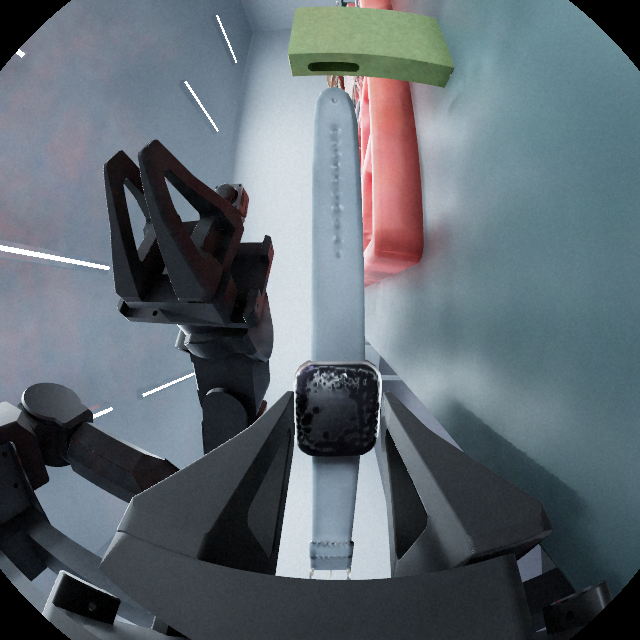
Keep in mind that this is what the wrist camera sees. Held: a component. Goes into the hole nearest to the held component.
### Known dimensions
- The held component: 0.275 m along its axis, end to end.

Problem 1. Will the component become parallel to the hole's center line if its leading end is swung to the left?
No
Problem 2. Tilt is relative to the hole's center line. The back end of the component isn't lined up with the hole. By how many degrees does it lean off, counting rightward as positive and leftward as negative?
+2°
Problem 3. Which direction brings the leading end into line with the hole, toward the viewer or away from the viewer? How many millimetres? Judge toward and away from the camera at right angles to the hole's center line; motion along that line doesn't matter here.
11.2 mm toward
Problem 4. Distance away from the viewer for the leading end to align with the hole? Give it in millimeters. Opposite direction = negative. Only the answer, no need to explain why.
-11.2
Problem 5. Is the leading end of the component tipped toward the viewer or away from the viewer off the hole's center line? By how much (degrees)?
1 degree away
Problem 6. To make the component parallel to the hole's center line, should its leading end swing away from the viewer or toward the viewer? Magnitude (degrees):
1 degree toward
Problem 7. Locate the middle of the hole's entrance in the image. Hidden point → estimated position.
[333, 66]
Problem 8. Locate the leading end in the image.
[334, 88]
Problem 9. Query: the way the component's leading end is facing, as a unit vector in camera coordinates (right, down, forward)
[0.00, -1.00, -0.03]
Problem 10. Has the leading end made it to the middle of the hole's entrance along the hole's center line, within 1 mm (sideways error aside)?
No
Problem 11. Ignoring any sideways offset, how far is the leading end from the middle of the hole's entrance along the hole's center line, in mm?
5.7 mm
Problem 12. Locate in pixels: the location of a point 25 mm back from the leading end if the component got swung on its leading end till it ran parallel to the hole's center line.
[333, 123]
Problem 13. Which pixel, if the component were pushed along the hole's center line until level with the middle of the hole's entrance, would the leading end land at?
[334, 81]
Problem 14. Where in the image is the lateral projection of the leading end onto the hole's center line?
[333, 73]
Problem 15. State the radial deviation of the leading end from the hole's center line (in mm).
11.2
